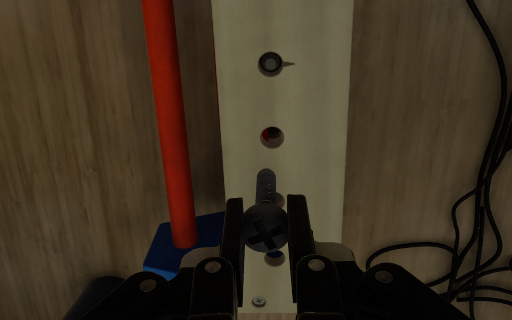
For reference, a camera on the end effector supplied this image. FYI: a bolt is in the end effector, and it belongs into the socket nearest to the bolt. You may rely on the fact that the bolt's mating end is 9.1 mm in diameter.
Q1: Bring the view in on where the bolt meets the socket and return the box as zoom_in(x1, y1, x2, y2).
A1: zoom_in(210, 120, 320, 230)
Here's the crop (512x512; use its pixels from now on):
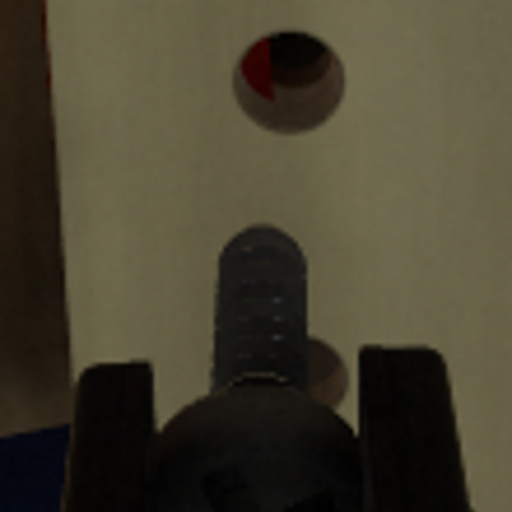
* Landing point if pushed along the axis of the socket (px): [265, 119]
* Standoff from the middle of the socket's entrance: 33.9 mm

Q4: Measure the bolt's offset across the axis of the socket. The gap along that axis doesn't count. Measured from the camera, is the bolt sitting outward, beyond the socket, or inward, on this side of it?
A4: Outward

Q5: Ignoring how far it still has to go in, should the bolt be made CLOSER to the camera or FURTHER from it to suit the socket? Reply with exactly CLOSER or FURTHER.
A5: CLOSER

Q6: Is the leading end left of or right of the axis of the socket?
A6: Left

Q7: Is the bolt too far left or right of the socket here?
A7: left
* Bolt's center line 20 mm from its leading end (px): [260, 347]
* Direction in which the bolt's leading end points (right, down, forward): [0.03, -0.46, 0.89]

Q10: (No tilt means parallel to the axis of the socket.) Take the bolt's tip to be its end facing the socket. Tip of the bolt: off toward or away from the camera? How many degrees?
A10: Toward, 3°
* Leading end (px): [262, 245]
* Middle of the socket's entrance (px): [289, 82]
